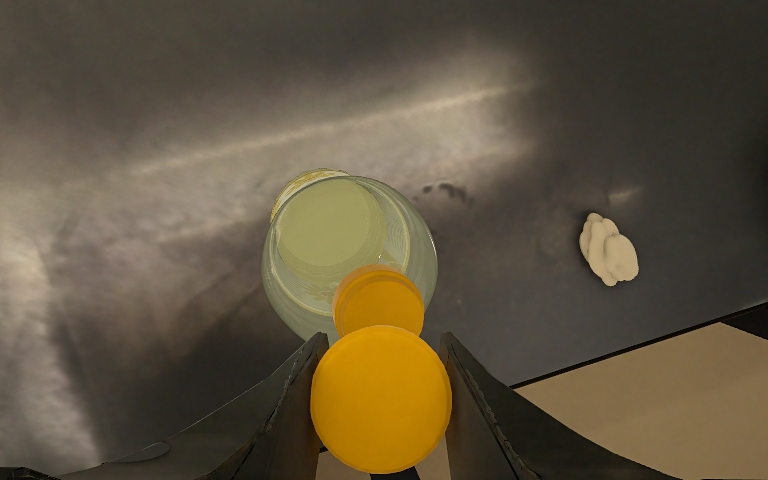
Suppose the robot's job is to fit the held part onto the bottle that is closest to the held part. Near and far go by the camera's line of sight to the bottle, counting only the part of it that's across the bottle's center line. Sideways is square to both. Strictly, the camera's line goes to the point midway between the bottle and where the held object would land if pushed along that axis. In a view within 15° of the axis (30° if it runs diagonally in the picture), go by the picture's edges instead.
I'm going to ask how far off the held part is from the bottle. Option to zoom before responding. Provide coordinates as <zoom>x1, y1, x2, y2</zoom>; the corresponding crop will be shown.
<zoom>220, 170, 530, 480</zoom>
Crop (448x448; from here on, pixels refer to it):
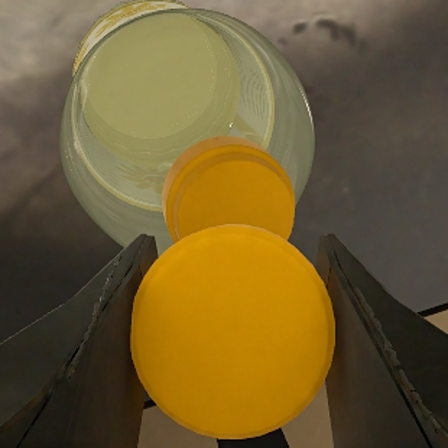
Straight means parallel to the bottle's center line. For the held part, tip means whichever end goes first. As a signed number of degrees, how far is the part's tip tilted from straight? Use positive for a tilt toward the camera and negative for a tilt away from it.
-22°
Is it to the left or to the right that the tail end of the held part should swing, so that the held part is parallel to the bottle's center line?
right
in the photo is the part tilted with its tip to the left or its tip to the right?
right
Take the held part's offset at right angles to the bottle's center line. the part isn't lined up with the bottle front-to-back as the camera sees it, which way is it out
back, away from the camera
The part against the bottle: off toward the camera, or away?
away
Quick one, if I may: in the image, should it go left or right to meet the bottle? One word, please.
right
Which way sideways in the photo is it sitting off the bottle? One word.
left
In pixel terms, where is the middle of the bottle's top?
(237,218)
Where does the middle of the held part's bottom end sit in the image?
(234,317)
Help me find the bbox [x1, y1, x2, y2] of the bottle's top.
[177, 160, 294, 275]
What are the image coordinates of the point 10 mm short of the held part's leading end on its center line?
(232,326)
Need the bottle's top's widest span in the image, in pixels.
121
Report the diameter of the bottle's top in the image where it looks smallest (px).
112
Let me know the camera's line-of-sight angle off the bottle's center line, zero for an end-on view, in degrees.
22
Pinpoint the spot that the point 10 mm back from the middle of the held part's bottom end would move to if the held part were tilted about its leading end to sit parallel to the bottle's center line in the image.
(246,345)
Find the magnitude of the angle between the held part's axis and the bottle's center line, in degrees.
22
